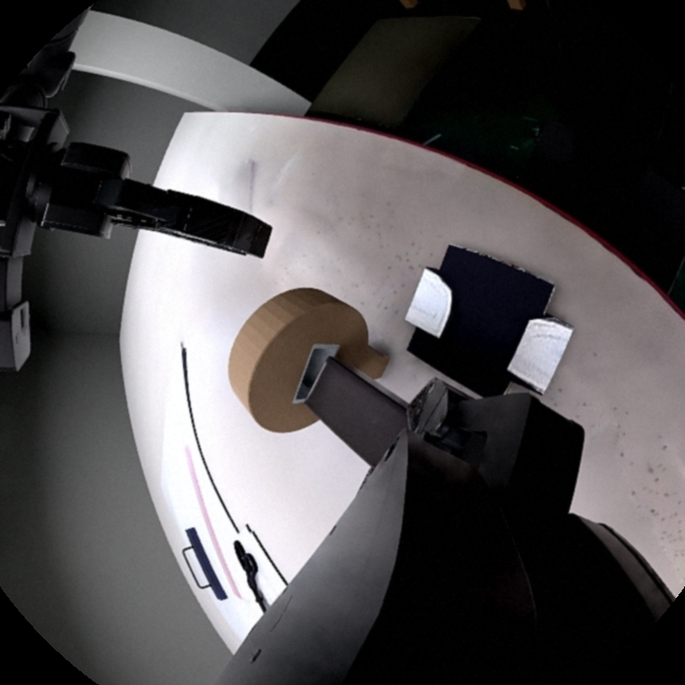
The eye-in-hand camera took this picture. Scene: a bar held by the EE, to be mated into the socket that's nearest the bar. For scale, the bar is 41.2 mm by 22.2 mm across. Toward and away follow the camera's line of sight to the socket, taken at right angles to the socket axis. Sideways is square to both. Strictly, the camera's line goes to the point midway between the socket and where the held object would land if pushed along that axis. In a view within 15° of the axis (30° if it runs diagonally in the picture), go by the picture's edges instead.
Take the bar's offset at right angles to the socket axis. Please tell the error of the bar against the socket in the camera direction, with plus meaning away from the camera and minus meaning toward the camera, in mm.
+10.1 mm

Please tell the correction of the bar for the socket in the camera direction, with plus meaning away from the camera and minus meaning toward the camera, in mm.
-10.1 mm

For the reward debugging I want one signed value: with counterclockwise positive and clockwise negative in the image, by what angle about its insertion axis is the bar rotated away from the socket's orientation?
-13°

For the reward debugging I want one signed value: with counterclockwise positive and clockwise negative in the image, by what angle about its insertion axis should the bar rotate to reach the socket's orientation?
13°

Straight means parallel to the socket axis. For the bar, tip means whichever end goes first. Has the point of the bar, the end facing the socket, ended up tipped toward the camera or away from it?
Away from it
